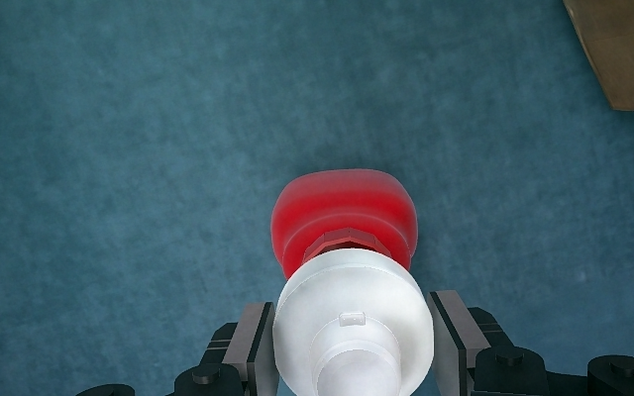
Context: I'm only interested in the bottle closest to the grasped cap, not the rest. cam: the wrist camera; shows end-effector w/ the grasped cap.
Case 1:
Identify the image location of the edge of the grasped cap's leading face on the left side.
(276, 324)

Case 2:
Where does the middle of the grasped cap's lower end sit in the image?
(351, 319)

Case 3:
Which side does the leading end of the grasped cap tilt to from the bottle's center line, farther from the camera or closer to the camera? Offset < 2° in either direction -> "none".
none

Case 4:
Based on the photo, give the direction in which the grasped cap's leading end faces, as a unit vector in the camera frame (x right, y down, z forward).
[0.02, -0.21, 0.98]

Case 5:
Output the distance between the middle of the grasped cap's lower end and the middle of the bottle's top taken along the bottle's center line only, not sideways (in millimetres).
43.2 mm

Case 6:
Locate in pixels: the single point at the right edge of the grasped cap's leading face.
(426, 314)

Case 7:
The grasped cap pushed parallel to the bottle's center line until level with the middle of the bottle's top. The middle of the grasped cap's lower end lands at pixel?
(347, 269)

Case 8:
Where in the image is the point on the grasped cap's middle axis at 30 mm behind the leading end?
(356, 374)

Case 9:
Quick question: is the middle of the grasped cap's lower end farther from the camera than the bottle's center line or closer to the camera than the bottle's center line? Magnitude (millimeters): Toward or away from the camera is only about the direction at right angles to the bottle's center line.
Closer, 6.2 mm

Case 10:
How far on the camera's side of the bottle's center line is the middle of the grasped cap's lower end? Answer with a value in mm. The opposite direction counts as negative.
6.2

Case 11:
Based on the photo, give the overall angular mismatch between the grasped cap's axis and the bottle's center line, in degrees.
1°
